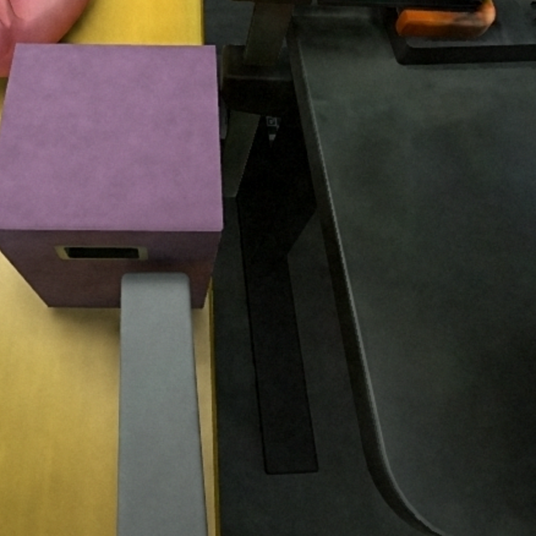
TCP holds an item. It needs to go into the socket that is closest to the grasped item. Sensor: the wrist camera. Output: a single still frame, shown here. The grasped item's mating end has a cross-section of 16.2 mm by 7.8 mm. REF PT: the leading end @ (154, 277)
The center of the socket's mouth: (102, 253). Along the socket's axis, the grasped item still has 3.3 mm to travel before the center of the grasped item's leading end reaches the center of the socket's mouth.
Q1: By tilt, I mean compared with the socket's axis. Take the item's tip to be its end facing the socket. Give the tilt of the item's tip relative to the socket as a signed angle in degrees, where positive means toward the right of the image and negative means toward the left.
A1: -2°
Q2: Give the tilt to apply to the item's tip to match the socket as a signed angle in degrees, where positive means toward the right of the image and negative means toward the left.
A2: +2°
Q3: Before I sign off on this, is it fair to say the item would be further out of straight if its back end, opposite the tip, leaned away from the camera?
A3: No
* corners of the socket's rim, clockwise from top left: (62, 247), (137, 247), (139, 258), (68, 258)
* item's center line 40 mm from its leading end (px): (159, 469)
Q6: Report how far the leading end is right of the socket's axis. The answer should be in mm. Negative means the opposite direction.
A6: 13
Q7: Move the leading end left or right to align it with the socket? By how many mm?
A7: left, 13 mm
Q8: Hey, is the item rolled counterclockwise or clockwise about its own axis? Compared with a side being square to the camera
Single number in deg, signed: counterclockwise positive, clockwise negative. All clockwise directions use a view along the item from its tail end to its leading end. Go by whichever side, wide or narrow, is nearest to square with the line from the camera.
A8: 3
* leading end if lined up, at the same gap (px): (101, 267)
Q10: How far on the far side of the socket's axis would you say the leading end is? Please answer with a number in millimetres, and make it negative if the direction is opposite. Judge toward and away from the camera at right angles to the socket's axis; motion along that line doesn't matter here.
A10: 8
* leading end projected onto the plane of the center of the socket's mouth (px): (155, 263)
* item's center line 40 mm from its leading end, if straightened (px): (149, 477)
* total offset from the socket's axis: 15 mm
